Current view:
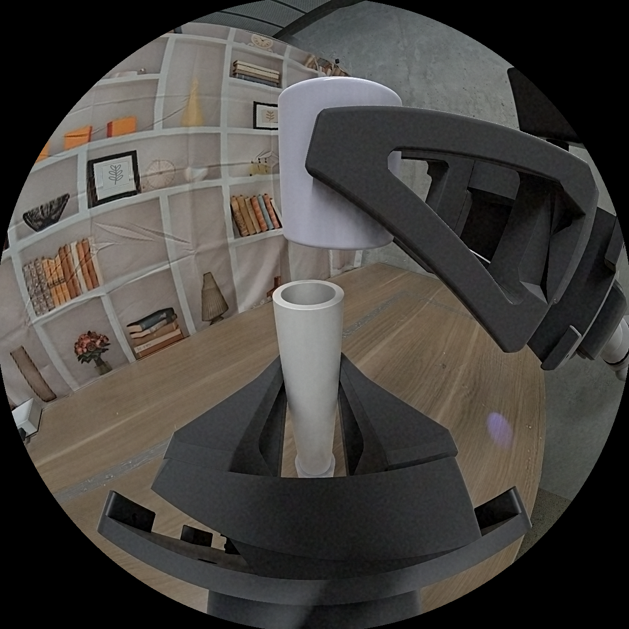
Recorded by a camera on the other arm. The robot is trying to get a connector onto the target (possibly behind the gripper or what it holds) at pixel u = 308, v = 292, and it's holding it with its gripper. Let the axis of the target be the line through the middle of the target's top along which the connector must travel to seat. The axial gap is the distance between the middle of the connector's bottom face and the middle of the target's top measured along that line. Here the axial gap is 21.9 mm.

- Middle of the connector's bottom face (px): [338, 233]
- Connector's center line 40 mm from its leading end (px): [340, 104]
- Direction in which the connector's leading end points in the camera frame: [0.01, 0.81, 0.59]
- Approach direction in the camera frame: [0.02, 0.87, 0.50]
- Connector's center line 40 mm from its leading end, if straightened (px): [337, 108]
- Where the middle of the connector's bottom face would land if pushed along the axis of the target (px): [337, 298]
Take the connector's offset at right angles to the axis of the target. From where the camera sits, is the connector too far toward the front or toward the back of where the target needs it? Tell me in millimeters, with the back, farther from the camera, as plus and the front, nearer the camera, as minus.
-4.9 mm
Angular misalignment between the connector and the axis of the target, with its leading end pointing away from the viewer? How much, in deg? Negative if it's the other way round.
6.1
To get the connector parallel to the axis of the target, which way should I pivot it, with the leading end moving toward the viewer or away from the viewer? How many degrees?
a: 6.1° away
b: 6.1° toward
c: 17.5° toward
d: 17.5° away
b
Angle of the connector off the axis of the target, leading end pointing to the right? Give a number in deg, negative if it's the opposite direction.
-0.8
